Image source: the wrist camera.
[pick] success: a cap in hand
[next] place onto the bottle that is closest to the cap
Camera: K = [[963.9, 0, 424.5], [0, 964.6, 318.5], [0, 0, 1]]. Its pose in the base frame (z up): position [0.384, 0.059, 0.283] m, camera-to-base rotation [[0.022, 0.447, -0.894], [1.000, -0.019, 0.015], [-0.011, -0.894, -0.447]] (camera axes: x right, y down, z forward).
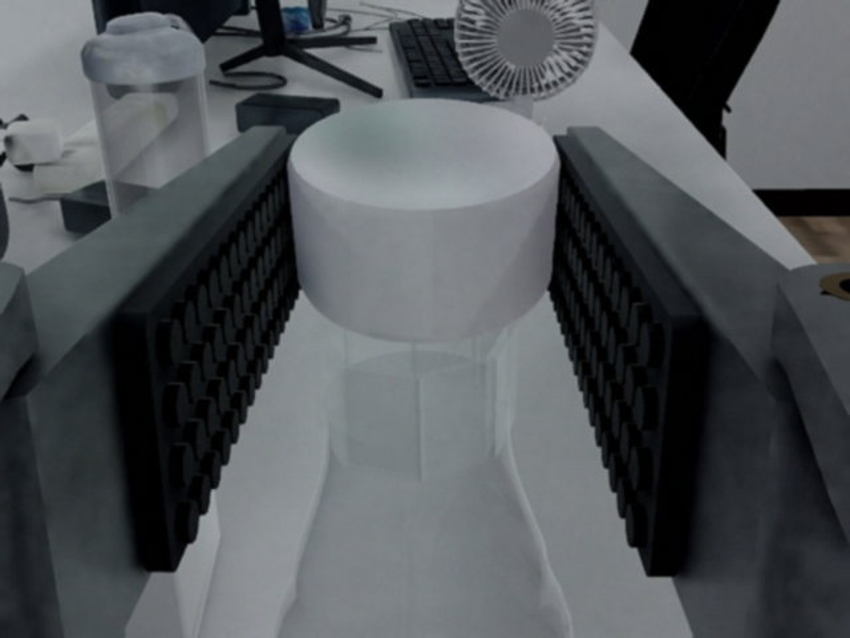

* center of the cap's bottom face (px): (424, 277)
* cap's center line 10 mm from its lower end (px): (424, 210)
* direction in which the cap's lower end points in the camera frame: [0.01, 0.83, 0.56]
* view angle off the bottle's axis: 63°
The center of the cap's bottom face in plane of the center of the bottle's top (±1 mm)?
no
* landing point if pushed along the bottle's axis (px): (425, 320)
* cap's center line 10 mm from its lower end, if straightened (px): (423, 205)
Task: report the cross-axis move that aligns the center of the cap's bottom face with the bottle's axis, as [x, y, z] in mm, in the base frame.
[1.7, -1.6, 0.0]
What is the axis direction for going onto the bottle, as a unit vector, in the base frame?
[0.00, 0.00, -1.00]
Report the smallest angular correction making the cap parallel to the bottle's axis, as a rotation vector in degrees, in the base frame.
[0, -7, 0]
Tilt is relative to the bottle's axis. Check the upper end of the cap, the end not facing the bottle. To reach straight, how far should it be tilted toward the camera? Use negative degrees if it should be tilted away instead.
-7°
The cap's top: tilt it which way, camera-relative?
Away from the camera.
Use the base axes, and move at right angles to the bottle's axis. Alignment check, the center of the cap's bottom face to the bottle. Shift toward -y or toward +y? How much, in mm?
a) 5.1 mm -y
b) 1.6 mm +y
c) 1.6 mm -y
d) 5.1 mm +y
c
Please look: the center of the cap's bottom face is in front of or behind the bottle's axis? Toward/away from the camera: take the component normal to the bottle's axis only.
behind
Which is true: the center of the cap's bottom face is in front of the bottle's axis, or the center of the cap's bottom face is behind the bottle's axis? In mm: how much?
behind, 1.7 mm
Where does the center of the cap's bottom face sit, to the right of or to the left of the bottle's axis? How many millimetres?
right, 1.6 mm
